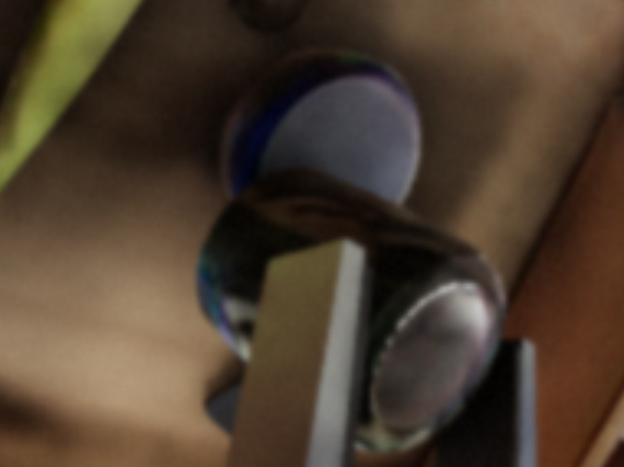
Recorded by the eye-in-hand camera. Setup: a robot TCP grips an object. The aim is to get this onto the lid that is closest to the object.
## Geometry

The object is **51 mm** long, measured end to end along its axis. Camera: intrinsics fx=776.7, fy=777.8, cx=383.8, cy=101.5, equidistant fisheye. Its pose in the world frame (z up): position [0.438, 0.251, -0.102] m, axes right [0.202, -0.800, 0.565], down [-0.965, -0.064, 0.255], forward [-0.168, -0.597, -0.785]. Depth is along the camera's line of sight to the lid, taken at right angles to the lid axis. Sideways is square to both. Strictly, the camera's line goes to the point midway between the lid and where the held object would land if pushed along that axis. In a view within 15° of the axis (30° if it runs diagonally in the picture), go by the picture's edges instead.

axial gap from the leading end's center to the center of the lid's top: 4.4 mm
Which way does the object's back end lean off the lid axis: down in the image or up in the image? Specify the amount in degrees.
6.8 degrees up
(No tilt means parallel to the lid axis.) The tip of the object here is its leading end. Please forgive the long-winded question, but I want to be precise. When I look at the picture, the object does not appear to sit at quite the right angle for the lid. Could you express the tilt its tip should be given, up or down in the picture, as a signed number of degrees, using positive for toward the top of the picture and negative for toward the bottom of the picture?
+6.8°
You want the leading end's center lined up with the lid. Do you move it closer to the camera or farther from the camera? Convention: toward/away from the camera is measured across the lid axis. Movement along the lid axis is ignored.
farther
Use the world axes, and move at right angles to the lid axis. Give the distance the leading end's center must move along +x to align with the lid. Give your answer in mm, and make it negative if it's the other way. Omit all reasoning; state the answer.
18.2
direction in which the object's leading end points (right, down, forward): [-0.62, -0.15, 0.77]
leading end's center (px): (273, 253)
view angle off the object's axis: 35.8 degrees
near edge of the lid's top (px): (271, 105)
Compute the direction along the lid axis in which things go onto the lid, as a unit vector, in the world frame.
[0.00, 0.00, -1.00]
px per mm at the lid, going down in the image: 4.7
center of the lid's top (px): (340, 163)
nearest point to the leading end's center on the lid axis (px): (351, 170)
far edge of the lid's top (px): (399, 212)
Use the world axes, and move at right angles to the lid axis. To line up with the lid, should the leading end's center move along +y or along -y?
-y
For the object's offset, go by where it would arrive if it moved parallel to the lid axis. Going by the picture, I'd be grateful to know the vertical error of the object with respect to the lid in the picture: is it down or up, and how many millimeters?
Down, 23.5 mm
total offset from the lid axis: 23.7 mm
